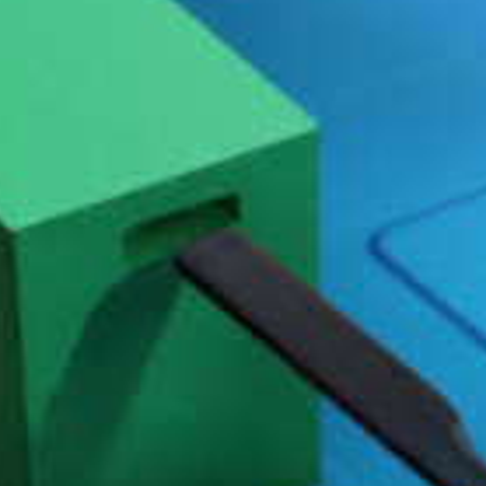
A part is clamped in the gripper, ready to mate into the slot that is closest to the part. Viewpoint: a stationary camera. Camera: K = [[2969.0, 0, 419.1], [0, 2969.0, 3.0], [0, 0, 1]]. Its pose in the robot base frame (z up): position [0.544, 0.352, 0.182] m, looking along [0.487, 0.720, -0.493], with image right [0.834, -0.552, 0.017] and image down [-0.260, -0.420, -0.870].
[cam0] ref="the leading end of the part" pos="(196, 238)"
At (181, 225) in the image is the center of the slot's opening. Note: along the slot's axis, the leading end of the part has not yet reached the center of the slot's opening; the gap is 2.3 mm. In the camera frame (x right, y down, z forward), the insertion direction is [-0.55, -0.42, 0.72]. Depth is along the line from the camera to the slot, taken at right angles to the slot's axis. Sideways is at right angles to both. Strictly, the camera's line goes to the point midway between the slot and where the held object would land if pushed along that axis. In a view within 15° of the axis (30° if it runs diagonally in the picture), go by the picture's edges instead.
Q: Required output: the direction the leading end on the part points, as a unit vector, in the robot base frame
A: [-0.12, 0.99, 0.12]
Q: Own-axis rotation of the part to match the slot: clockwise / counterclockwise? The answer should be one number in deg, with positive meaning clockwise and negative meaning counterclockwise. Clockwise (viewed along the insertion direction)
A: -11
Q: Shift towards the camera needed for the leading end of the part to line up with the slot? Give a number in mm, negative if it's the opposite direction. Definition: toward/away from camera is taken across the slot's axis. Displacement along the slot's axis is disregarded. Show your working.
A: Leading end at (196, 238), slot at (181, 225)
Gap along the axis ≈ 2.3 mm
Pushed straight in, it lands at (179, 221)
Its miss has a component of 3.9 px closer to the camera
Scale that way ≈ 10.76 px/mm
Offset = 3.9 / 10.76 = 0.4 mm
Answer: -0.4
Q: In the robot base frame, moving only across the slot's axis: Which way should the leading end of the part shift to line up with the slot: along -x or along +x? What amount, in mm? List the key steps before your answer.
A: Move down in the image ≈ 0.1 mm, along [-0.81, 0.00, -0.58]
Move farther from the camera ≈ 0.4 mm, along [0.58, 0.00, -0.81]
x: 0.1 × -0.81 + 0.4 × 0.58 = 0.2 mm
Answer: +x, 0.2 mm
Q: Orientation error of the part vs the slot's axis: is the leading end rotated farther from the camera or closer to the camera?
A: closer
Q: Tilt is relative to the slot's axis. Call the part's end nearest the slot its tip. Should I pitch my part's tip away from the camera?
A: Yes.
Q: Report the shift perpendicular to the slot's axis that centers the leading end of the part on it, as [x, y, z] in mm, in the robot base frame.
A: [0.1, 0.0, -0.4]
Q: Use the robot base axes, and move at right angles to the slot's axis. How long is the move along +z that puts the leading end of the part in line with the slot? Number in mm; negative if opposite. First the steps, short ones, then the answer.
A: Move down in the image ≈ 0.1 mm, along [-0.81, 0.00, -0.58]
Move farther from the camera ≈ 0.4 mm, along [0.58, 0.00, -0.81]
z: 0.1 × -0.58 + 0.4 × -0.81 = -0.4 mm
Answer: -0.4
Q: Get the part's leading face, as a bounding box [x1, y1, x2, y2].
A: [159, 222, 233, 254]
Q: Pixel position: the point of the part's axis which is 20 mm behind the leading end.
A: (385, 408)
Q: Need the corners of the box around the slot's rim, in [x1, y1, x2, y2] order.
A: [121, 194, 239, 260]
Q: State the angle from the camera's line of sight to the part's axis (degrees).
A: 53°
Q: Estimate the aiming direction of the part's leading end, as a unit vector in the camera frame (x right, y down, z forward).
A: [-0.64, -0.49, 0.59]
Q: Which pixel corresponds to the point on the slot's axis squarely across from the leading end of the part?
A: (198, 242)
